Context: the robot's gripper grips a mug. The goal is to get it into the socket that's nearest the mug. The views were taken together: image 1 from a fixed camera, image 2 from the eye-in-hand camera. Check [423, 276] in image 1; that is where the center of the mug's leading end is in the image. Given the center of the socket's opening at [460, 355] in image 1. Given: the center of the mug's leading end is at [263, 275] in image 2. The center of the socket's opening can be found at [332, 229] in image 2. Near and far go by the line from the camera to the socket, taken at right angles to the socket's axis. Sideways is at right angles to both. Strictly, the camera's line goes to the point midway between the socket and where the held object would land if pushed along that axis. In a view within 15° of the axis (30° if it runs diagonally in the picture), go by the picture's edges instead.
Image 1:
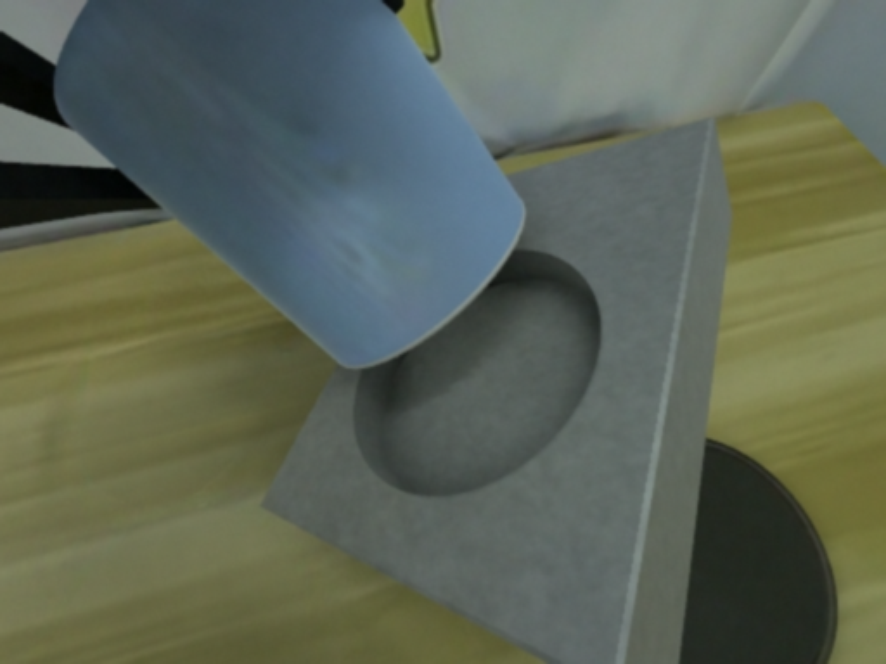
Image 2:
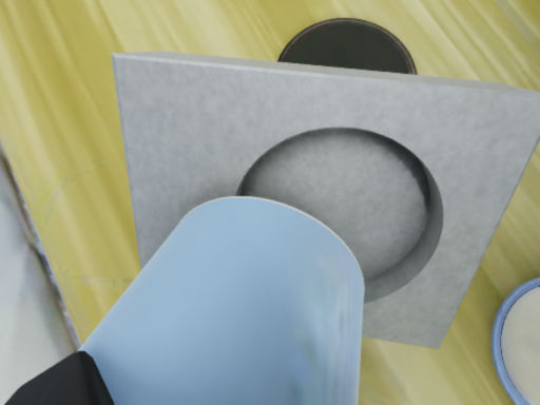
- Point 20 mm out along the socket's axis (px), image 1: [421, 315]
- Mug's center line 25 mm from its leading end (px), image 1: [373, 220]
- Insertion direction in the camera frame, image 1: [0.54, 0.56, 0.62]
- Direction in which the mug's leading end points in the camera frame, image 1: [0.61, 0.65, 0.45]
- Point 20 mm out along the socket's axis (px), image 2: [334, 260]
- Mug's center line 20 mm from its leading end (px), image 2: [247, 316]
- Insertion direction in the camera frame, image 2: [0.13, -0.45, 0.88]
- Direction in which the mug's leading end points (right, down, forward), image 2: [0.27, -0.56, 0.78]
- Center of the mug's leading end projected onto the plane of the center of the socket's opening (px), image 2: [265, 263]
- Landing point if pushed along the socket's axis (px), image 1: [437, 291]
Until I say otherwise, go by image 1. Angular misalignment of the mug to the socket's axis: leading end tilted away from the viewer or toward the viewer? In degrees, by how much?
12° toward
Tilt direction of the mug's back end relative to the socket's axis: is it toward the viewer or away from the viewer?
Away
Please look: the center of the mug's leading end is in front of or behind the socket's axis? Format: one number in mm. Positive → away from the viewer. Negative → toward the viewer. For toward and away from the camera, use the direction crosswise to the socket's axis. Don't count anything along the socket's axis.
+32
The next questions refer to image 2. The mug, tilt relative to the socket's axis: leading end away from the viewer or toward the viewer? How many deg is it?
9° toward
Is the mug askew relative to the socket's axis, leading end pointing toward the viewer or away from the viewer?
Toward
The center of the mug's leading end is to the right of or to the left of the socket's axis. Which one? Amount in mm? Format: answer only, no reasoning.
26 mm left
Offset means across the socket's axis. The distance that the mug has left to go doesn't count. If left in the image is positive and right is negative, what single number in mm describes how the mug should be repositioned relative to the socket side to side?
-26 mm
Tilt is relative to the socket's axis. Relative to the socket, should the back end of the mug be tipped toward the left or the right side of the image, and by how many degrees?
Toward the right side, 8 degrees
